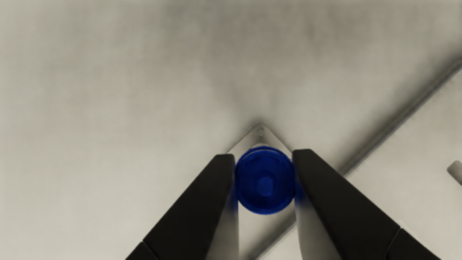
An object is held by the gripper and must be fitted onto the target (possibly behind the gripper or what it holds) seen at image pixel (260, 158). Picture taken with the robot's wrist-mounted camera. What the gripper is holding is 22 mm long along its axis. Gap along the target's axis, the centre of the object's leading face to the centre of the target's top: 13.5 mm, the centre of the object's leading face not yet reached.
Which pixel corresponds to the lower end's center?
(264, 176)
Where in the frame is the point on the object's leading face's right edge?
(294, 176)
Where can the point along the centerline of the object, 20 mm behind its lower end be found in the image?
(265, 185)
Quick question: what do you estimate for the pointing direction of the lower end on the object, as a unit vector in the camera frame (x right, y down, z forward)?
[0.06, 0.01, 1.00]
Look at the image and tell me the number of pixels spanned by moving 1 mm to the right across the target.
3.7
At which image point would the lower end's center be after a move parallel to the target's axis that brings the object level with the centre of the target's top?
(263, 177)
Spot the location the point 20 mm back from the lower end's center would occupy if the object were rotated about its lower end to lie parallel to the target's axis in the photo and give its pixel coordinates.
(265, 174)
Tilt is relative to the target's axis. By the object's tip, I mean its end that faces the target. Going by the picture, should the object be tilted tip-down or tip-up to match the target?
tip-down
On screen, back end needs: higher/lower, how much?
Higher, 6°
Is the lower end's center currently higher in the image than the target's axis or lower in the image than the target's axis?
lower
